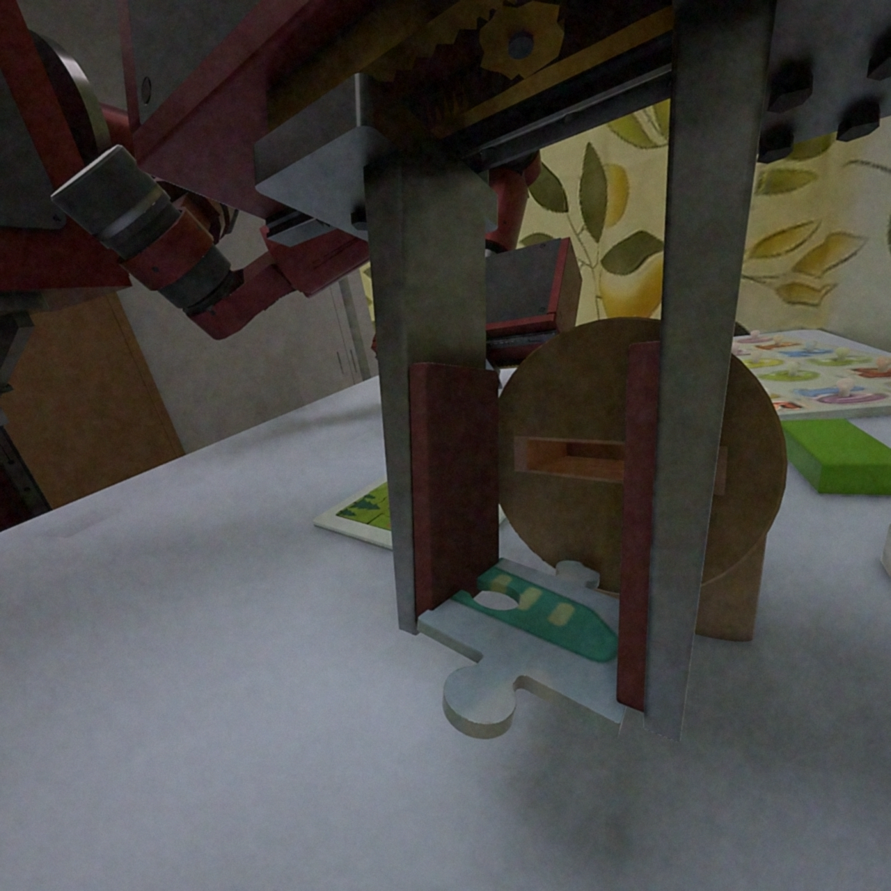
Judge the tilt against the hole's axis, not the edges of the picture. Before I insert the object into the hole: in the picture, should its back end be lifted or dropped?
Dropped
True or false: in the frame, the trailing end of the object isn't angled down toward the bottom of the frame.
True
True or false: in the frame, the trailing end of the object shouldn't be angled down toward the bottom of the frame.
False
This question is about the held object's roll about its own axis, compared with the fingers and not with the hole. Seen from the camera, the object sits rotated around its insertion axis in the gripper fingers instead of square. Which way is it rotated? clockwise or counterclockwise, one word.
clockwise
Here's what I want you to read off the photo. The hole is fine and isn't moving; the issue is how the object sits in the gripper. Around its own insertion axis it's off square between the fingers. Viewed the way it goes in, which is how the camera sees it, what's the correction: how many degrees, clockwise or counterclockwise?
7 degrees counterclockwise
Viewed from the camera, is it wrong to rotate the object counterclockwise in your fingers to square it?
No
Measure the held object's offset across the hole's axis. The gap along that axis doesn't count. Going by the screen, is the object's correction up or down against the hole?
The correction is up on the screen.
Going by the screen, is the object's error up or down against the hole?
The error is down on the screen.
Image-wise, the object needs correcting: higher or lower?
Higher
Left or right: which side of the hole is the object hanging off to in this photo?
left
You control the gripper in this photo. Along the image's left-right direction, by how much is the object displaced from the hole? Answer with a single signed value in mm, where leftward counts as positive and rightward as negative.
+2.7 mm
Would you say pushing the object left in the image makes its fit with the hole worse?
Yes
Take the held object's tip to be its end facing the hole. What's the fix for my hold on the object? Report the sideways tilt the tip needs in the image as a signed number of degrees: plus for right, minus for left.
5°
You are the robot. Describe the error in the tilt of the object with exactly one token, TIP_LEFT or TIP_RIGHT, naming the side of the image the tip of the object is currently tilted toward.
TIP_LEFT
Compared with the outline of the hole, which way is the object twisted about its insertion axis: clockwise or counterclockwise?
It's twisted clockwise.
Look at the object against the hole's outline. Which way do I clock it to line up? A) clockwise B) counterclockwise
B
